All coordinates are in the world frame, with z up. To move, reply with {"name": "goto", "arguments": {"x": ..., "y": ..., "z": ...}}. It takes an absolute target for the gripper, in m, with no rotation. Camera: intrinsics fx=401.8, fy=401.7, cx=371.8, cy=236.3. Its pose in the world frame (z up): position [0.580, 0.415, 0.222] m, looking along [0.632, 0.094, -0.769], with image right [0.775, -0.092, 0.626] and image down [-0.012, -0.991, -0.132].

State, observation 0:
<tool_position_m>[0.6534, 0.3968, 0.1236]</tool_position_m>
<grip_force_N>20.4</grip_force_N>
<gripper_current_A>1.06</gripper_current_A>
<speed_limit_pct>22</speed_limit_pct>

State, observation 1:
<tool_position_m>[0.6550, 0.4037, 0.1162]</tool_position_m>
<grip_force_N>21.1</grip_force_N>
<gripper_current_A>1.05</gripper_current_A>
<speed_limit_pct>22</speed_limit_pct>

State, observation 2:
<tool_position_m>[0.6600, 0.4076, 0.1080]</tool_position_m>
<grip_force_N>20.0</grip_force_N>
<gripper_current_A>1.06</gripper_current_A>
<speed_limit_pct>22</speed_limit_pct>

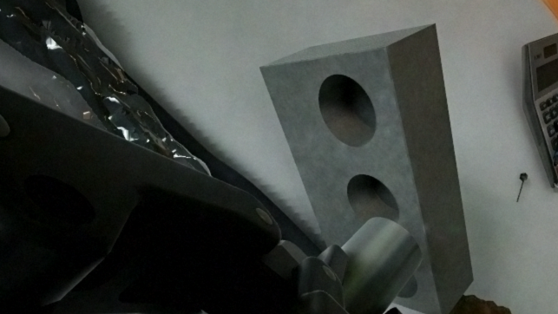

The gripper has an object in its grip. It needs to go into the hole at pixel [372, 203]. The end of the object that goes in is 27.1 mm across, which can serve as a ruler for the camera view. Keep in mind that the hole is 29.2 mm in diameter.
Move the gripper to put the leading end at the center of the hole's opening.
{"name": "goto", "arguments": {"x": 0.6680, "y": 0.4276, "z": 0.0878}}
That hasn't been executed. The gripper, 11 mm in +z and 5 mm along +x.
{"name": "goto", "arguments": {"x": 0.6650, "y": 0.4076, "z": 0.1190}}
